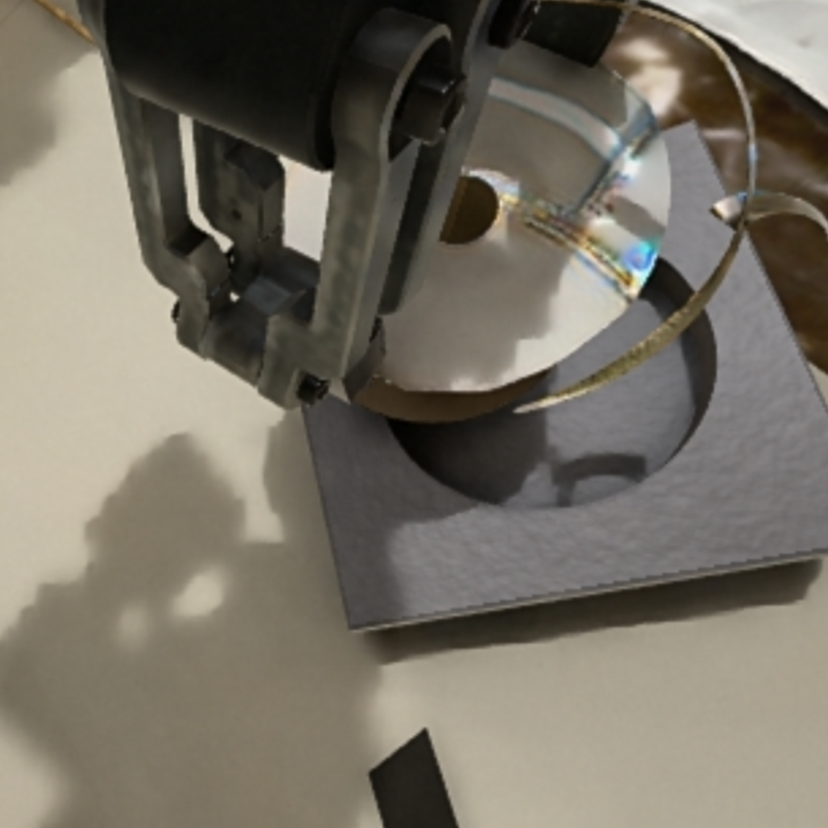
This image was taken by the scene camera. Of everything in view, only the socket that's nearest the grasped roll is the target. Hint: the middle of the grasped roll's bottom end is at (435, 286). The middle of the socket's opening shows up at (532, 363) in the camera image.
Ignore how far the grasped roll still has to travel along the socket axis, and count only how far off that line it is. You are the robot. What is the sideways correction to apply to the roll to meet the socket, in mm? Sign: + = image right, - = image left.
+27 mm
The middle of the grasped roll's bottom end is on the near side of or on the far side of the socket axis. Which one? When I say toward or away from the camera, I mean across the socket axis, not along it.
Far side
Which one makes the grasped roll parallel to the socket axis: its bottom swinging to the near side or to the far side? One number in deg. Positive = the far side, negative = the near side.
-7.2
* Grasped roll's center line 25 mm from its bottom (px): (448, 245)
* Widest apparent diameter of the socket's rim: 340 px
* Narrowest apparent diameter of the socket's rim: 278 px
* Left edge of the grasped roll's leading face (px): (297, 279)
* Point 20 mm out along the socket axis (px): (544, 329)
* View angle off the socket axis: 23.9°
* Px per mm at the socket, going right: 4.2
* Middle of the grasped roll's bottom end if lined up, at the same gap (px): (537, 350)
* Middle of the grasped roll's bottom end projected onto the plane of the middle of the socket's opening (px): (435, 301)
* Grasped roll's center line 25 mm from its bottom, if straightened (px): (435, 233)
